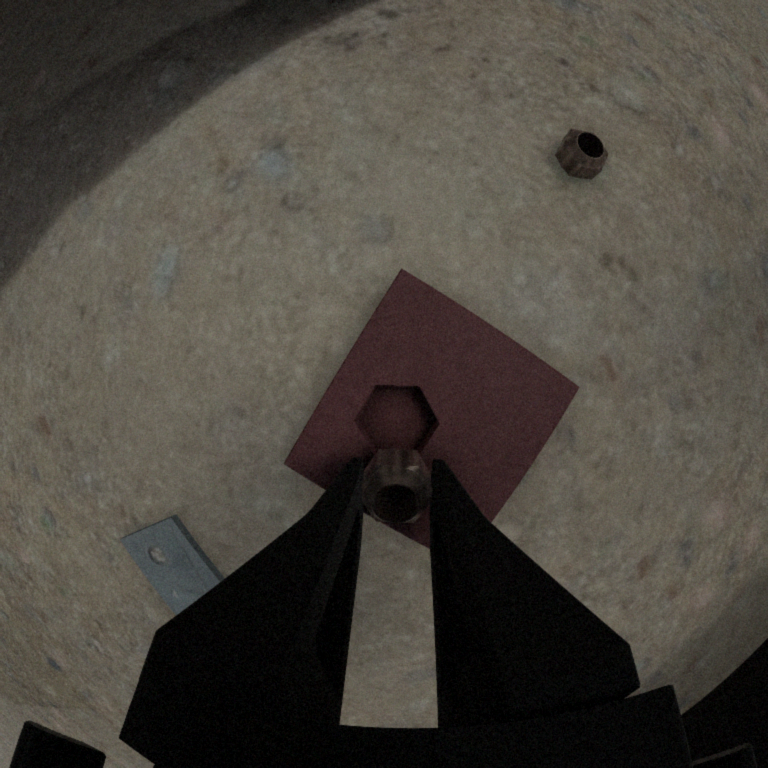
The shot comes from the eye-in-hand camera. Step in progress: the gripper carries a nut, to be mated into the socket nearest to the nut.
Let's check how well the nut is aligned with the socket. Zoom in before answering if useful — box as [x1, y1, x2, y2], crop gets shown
[270, 340, 500, 570]
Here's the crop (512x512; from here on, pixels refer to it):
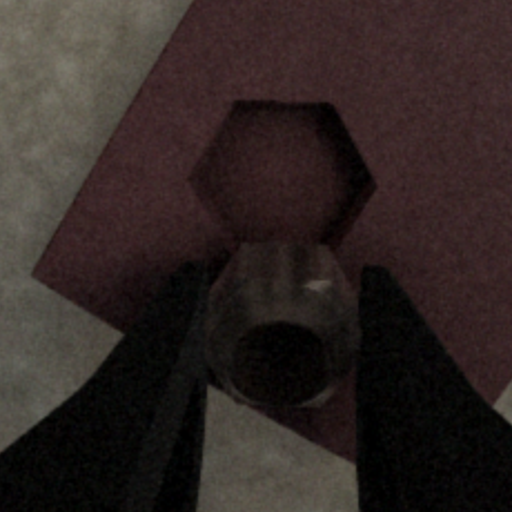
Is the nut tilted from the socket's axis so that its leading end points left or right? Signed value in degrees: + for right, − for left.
1
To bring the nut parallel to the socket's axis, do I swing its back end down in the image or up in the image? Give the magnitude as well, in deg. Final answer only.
12° up
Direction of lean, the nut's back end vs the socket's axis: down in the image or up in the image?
down
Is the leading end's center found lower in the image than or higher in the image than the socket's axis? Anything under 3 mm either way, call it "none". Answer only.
lower
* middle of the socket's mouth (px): [282, 183]
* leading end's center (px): [282, 301]
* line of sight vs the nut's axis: 30°
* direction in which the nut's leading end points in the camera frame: [0.04, -0.29, 0.96]
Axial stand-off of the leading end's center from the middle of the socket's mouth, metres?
Can't tell exactly when looking along the axis: roughly 0.005 to 0.018 m. A side view would help.
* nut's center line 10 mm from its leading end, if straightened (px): [282, 326]
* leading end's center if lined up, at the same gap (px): [282, 194]
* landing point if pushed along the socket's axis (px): [282, 283]
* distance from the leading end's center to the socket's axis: 0.015 m
